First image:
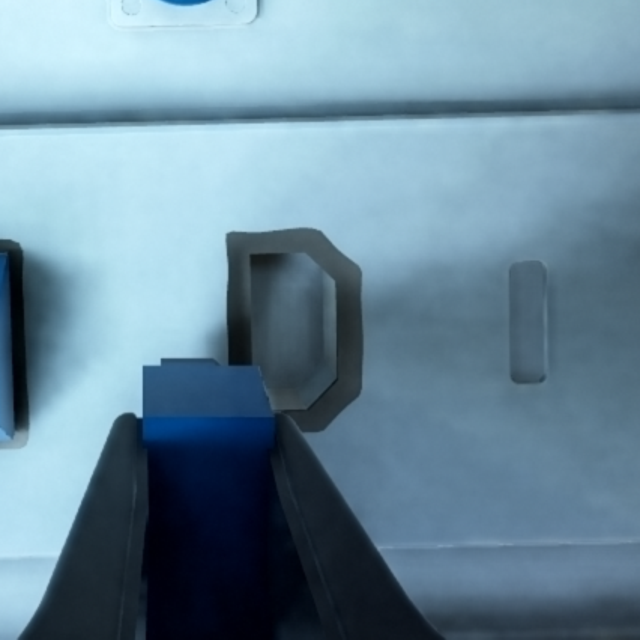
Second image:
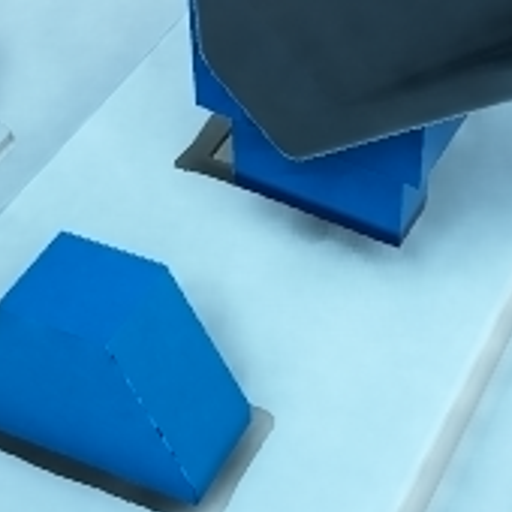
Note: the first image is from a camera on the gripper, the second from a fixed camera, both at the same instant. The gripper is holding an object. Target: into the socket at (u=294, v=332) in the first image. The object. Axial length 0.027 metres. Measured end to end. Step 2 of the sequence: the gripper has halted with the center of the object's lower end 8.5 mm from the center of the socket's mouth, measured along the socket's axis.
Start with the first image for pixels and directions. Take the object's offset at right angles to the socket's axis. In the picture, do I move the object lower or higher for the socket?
Move it higher in the picture.
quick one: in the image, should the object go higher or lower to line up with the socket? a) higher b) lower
a
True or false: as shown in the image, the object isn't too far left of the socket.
False
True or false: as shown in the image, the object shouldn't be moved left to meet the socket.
True
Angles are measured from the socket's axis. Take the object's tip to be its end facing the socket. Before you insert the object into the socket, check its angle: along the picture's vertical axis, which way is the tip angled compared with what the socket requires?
Up
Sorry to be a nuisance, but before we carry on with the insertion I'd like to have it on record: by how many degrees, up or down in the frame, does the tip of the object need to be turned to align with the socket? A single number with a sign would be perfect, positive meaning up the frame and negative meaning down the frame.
-4°
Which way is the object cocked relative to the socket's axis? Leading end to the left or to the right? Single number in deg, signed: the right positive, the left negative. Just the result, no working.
1
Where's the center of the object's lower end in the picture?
x=196, y=431
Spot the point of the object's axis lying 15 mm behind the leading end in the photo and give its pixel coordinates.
x=202, y=482
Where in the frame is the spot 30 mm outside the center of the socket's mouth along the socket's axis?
x=334, y=393
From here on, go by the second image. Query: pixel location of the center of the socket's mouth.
x=310, y=150
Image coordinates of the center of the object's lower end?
x=334, y=188
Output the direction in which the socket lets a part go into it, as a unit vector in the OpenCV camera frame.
[-0.02, 0.74, 0.67]
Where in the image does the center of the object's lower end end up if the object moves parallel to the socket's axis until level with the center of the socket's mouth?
x=338, y=253
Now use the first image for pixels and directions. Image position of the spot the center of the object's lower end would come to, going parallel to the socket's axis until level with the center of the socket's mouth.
x=192, y=412
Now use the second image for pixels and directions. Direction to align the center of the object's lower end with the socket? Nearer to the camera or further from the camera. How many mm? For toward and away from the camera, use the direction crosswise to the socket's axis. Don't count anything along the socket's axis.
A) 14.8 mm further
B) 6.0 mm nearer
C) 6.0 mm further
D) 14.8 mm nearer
A
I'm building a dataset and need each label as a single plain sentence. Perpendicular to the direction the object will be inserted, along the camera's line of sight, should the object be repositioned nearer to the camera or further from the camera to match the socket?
It should be repositioned further from the camera.
